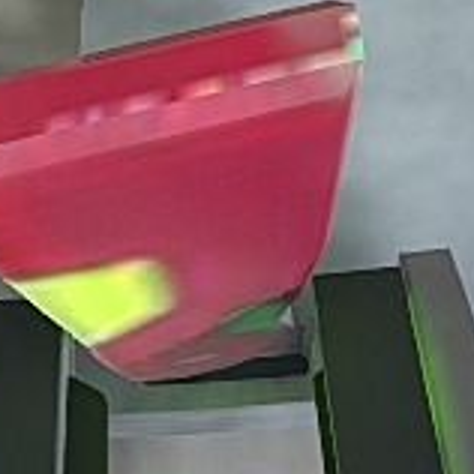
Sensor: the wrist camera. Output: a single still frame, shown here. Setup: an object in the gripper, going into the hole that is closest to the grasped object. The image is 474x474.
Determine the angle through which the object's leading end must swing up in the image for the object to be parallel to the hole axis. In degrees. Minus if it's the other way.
-3

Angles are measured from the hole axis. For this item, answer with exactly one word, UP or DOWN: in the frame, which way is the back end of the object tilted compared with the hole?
DOWN
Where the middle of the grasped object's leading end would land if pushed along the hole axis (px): (210, 359)
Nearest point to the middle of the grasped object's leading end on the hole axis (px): (225, 349)
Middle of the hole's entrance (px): (226, 355)

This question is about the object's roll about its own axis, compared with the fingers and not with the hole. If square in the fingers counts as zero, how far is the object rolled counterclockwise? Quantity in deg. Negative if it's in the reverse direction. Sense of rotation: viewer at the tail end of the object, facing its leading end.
10

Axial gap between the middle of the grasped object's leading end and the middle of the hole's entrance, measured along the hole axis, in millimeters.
Unclear from nearly end-on: probably 0 to 11 mm. A side view would settle it.
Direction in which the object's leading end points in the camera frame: [-0.02, 0.39, 0.92]

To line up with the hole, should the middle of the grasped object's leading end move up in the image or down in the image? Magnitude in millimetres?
Up, 0.5 mm

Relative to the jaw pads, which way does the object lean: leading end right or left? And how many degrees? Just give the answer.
Left, 1 degree

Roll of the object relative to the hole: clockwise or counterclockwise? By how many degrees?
Counterclockwise, 11 degrees

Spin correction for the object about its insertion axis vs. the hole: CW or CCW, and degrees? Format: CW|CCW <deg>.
CW 11
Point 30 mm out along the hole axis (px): (210, 286)
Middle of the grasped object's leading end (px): (208, 353)

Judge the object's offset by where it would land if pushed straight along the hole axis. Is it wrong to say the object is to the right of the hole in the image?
Yes

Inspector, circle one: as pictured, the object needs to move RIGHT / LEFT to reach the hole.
Right
